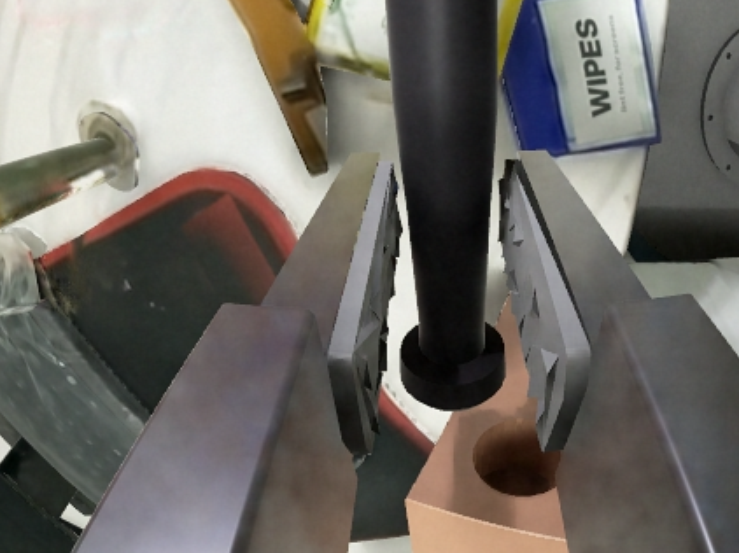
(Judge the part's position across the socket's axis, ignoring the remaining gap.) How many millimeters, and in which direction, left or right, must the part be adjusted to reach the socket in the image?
15.8 mm, right

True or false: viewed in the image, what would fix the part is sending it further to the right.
True

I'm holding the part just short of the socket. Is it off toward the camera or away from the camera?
It's off toward the camera.
